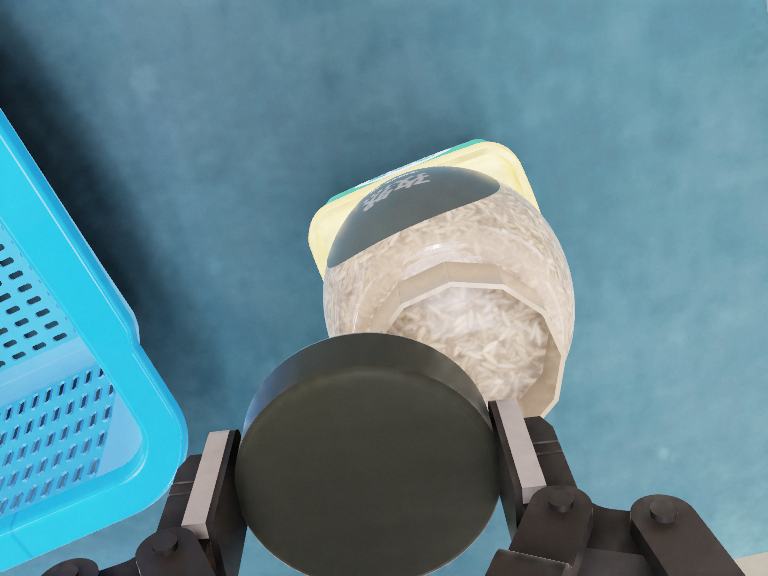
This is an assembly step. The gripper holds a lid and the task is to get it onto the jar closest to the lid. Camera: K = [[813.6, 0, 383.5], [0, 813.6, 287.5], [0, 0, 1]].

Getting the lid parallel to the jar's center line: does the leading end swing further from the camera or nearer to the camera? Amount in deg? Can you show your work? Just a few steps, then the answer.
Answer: If it were straight, the lid would be seen about 33° from end-on
It's seen about 34° from end-on
Its rear end leans 34 - 33 = 1° further from the camera, so its leading end points nearer to the camera
=> Further, 1°

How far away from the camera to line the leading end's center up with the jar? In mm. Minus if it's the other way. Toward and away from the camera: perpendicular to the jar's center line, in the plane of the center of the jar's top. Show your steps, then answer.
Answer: Leading end at (367, 439), jar at (466, 373)
Gap along the axis ≈ 23.6 mm
Pushed straight on, it lands at (366, 393)
Its miss has a component of 6.4 px further from the camera
Scale that way ≈ 3.1 px/mm
Offset = 6.4 / 3.1 = 2.1 mm
=> -2.1

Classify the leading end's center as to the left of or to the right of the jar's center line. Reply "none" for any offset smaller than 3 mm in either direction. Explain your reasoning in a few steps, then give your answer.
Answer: Leading end at (367, 439), jar at (466, 373)
Gap along the axis ≈ 23.6 mm
Pushed straight on, it lands at (366, 393)
Its miss has a component of 101.8 px to the left
Scale that way ≈ 3.54 px/mm
Offset = 101.8 / 3.54 = 28.8 mm
=> Left

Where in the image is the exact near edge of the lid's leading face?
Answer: (348, 331)

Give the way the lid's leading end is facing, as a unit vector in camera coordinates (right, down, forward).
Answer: [-0.03, -0.40, 0.91]

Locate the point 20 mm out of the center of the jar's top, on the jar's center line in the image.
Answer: (476, 409)
